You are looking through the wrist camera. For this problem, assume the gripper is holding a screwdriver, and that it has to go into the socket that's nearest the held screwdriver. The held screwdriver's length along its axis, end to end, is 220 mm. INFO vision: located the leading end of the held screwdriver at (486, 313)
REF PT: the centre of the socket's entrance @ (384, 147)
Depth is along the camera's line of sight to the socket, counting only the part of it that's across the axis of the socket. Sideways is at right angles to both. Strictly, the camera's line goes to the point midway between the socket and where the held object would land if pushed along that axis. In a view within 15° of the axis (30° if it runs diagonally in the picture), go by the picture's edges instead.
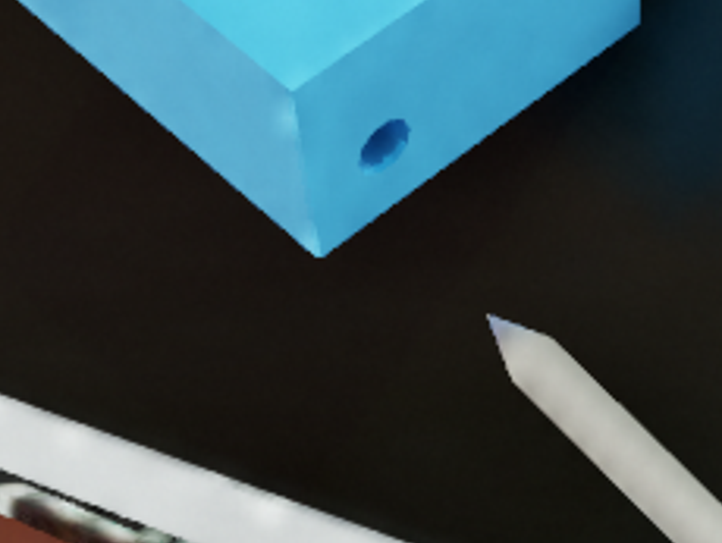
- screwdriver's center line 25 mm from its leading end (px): (691, 517)
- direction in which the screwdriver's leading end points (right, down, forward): [-0.69, -0.63, 0.37]
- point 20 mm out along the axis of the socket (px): (543, 278)
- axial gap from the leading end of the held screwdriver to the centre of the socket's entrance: 20.4 mm
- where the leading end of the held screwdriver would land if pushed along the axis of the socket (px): (322, 175)

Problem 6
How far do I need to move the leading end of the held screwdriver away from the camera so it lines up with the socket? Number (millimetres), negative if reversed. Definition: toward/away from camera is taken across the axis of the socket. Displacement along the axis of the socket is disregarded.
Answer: 4.7

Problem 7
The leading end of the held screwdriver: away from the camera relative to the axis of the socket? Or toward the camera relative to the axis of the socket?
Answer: toward

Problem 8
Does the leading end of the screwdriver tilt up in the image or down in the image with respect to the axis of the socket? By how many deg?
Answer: up, 4 degrees

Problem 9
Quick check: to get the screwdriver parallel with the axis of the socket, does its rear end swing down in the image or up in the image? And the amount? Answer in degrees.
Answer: up, 4 degrees

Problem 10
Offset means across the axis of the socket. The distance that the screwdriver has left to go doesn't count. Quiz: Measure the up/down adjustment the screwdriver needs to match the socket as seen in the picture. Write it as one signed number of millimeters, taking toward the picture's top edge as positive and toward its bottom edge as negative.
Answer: +5.3 mm

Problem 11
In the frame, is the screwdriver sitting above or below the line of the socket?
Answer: Below
